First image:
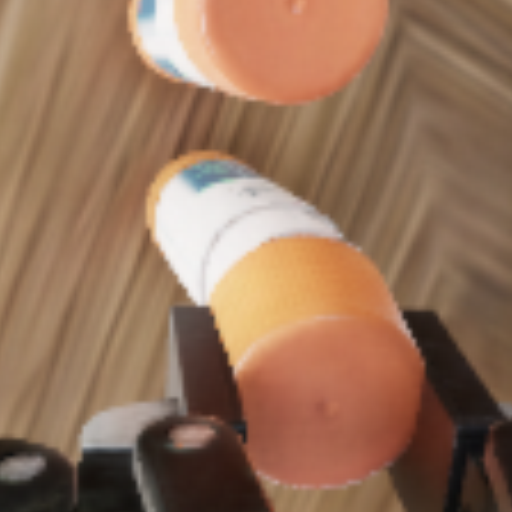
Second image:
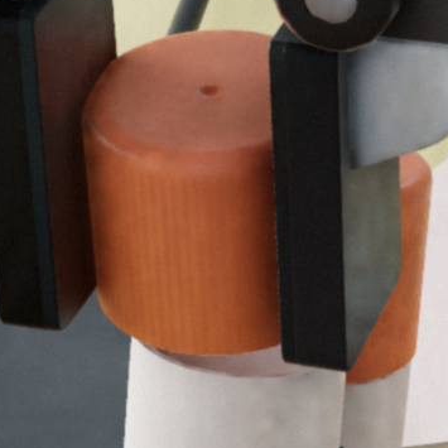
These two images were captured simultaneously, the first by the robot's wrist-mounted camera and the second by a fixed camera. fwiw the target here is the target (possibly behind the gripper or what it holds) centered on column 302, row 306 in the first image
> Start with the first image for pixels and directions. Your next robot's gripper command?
Swing the gripped cap's tail end 3° right and 14° up in the image, pivoting on its leading end. Move the gripped cap 2 mm right and 1 mm up in the image. Then slide it straight on.
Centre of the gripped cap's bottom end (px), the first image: (297, 321)
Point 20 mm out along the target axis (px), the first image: (337, 338)
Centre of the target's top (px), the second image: (240, 330)
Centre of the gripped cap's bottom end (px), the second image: (223, 281)
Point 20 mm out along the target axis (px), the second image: (254, 160)
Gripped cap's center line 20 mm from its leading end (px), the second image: (212, 126)
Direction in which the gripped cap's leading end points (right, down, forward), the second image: [0.08, 0.80, 0.60]
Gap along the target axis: 6 mm
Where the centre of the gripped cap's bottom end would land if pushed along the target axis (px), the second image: (219, 329)
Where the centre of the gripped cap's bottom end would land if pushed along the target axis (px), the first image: (288, 312)

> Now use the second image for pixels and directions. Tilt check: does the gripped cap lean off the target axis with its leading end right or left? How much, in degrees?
Right, 7°

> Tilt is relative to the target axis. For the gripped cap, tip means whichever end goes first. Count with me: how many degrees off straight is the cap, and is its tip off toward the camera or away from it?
12 degrees, away from the camera.

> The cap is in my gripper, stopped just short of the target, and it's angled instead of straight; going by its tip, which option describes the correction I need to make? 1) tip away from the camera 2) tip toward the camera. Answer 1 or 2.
2
